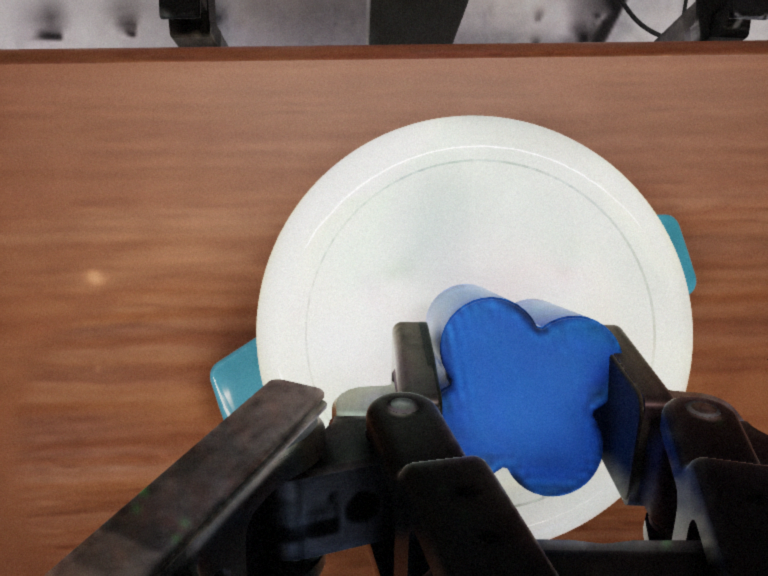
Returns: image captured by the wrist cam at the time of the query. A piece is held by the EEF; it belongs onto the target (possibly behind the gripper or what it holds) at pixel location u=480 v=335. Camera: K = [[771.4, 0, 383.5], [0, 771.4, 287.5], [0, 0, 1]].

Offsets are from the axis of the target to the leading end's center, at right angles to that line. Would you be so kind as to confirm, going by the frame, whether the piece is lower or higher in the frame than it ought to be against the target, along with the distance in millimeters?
Lower, 6.5 mm

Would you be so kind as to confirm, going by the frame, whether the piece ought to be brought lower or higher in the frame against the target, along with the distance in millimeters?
Higher, 6.5 mm

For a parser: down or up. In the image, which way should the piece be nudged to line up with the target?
up

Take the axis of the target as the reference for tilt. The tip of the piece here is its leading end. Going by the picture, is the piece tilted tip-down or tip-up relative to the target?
tip-up

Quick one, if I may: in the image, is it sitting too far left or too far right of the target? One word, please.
right

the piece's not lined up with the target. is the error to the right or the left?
to the right

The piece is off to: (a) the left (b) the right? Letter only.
b
